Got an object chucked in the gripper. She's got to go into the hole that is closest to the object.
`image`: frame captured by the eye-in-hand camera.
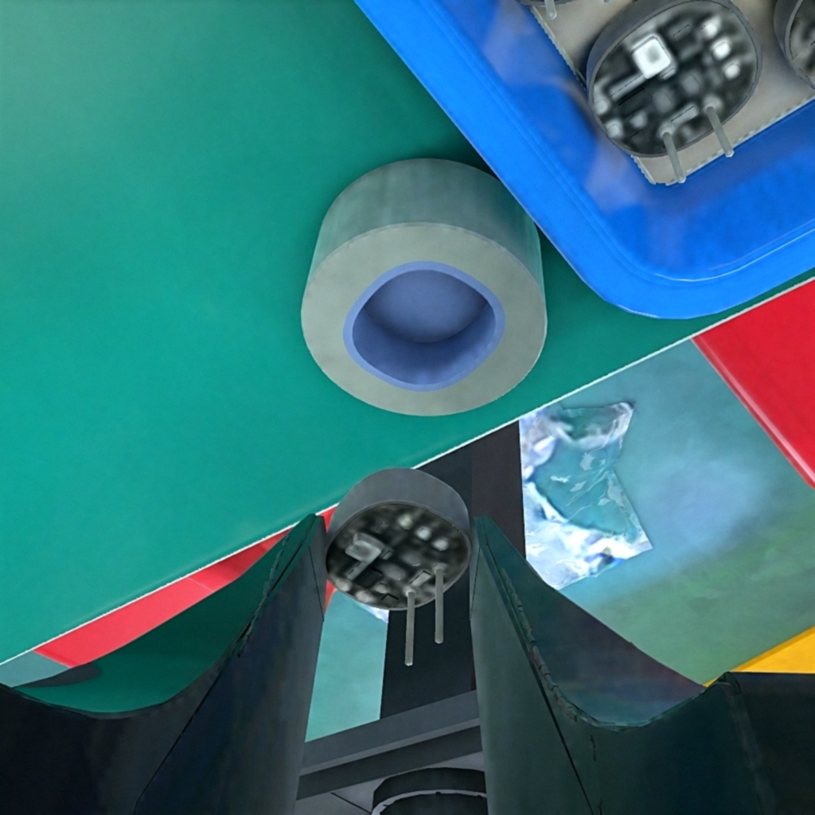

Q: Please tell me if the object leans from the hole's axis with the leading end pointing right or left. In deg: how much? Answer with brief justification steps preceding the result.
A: Leading end at (398, 518)
20 mm back along its center line: (393, 600)
If it were straight, that would be at (390, 611)
The difference has a component of 2.0 px right
At about 5.84 px/mm, that's 2.0 / 5.84 = 0.3 mm
Its rear end leans asin(0.3 / 20) = 1° that way, so its leading end points left
=> 1° left

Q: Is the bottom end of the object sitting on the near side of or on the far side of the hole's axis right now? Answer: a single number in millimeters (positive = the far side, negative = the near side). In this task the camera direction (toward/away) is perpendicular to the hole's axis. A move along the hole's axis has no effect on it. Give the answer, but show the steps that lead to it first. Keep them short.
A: Leading end at (398, 518), hole at (423, 330)
Gap along the axis ≈ 33.1 mm
Pushed straight in, it lands at (408, 398)
Its miss has a component of 68.3 px to the far side
Scale that way ≈ 3.56 px/mm
Offset = 68.3 / 3.56 = 19.2 mm
=> 19.2

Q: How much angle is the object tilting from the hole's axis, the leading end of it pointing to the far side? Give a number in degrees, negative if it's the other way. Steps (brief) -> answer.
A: If it were straight, the object would be seen about 52° from end-on
It's seen about 44° from end-on
Its rear end leans 52 - 44 = 8° to the near side, so its leading end points to the far side
=> 8

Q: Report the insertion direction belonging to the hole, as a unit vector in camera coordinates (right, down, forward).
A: [0.06, -0.70, 0.71]

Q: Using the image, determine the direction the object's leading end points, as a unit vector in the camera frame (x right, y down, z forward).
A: [0.04, -0.58, 0.81]

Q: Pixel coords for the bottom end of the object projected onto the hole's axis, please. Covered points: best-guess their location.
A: (413, 451)
